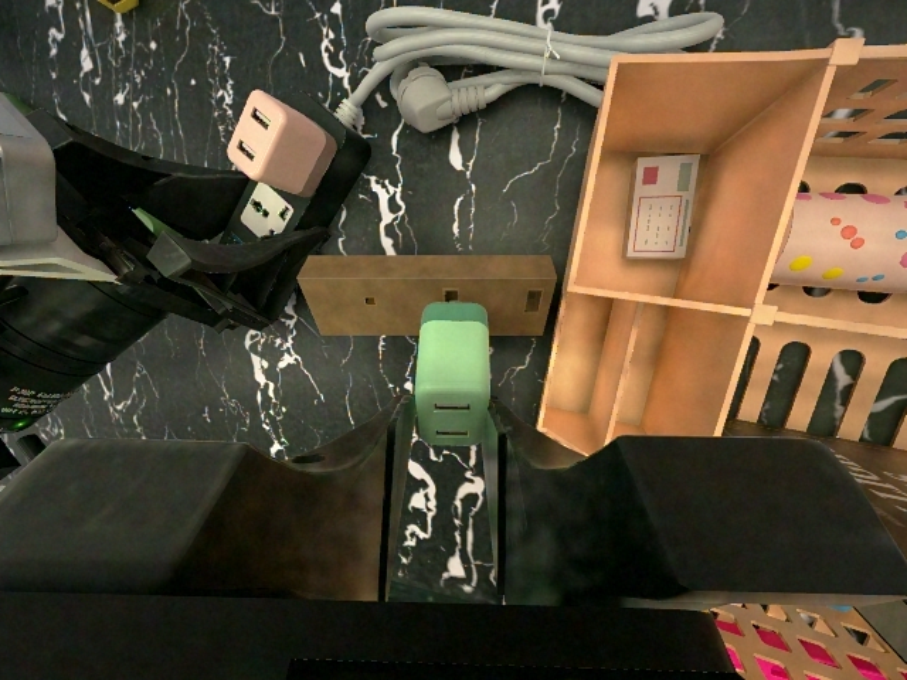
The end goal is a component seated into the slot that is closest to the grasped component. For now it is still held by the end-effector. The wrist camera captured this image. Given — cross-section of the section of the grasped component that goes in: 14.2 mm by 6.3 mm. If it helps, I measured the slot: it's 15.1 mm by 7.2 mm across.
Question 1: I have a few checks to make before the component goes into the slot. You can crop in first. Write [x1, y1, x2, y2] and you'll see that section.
[360, 210, 560, 410]
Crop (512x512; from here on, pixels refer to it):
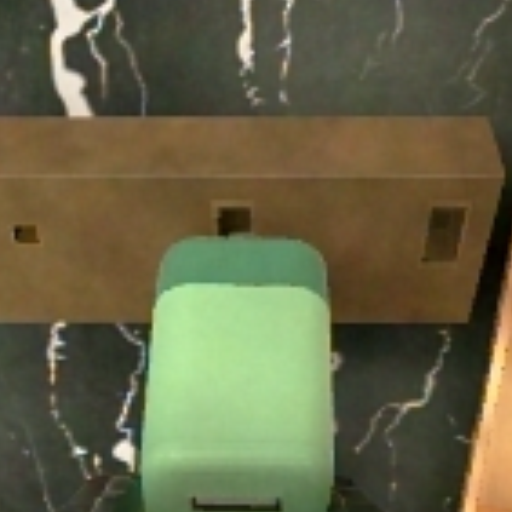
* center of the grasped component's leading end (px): (243, 261)
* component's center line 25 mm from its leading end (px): (241, 357)
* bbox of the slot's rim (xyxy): [215, 207, 251, 262]
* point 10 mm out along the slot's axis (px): (232, 267)
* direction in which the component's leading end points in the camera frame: [0.02, -0.71, 0.70]
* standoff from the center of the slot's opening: 18.2 mm
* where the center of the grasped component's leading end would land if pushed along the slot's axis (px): (245, 202)

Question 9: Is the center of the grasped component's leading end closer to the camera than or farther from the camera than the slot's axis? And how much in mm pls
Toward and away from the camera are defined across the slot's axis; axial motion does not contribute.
9.0 mm closer

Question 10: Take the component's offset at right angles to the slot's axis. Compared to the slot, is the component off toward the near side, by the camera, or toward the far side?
Toward the near side, 9.0 mm.

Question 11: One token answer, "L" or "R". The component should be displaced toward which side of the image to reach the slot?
L

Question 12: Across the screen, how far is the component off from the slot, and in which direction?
2.1 mm to the right

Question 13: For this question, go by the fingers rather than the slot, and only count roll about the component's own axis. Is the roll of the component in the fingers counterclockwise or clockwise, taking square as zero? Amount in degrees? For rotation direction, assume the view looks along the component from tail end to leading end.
2 degrees clockwise

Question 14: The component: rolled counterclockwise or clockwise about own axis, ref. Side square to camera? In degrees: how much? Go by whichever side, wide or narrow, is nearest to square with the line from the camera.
0 degrees

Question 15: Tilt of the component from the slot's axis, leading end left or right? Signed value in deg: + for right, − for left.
0
